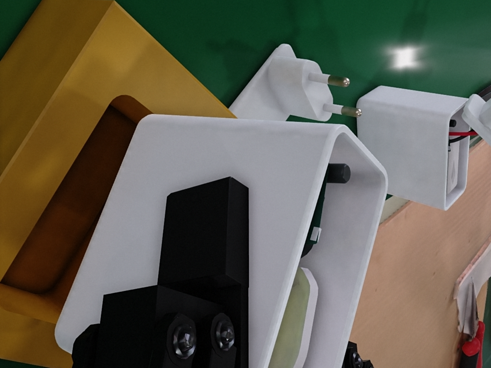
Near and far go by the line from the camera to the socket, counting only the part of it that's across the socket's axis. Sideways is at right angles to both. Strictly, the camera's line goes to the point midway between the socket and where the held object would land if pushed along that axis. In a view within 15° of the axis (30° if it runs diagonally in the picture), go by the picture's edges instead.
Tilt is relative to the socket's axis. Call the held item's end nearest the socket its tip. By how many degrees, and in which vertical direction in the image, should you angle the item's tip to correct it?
9° up
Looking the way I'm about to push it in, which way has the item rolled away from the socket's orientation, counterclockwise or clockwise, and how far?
Counterclockwise, 4°.
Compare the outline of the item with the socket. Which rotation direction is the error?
Counterclockwise
